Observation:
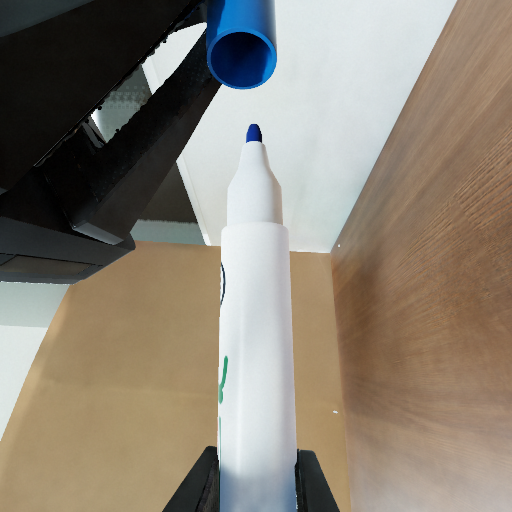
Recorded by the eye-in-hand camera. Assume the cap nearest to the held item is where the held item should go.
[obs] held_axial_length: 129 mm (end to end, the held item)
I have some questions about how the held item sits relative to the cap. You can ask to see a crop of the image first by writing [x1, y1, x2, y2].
[80, 0, 390, 310]
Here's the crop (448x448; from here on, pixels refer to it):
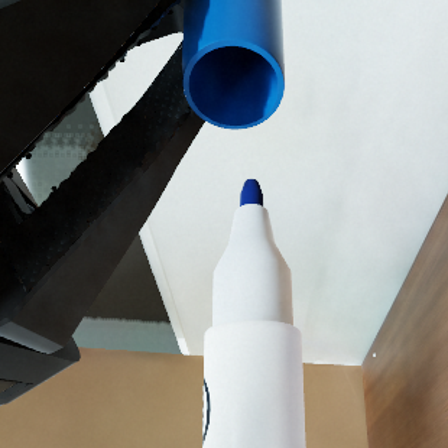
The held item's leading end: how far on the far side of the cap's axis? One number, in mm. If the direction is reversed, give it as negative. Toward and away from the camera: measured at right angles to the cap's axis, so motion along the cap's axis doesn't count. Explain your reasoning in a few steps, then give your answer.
Leading end at (251, 179), cap at (234, 90)
Gap along the axis ≈ 8.0 mm
Pushed straight in, it lands at (250, 138)
Its miss has a component of 47.6 px away from the camera
Scale that way ≈ 4.98 px/mm
Offset = 47.6 / 4.98 = 9.6 mm
Final answer: 9.6
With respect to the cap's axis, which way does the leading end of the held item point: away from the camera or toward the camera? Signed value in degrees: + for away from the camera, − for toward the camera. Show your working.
Leading end at (251, 179)
30 mm back along its center line: (253, 349)
If it were straight, that would be at (254, 350)
The difference has a component of 0.9 px toward the camera
At about 1.27 px/mm, that's 0.9 / 1.27 = 0.7 mm
Its rear end leans asin(0.7 / 30) = 1° that way, so its leading end points away from the camera
Final answer: 1
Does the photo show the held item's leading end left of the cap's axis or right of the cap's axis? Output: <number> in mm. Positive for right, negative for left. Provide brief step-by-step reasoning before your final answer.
Leading end at (251, 179), cap at (234, 90)
Gap along the axis ≈ 8.0 mm
Pushed straight in, it lands at (250, 138)
Its miss has a component of 15.8 px right
Scale that way ≈ 6.12 px/mm
Offset = 15.8 / 6.12 = 2.6 mm
Final answer: 2.6
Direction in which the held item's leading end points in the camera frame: [-0.01, -0.98, 0.17]
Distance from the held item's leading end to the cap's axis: 9.9 mm
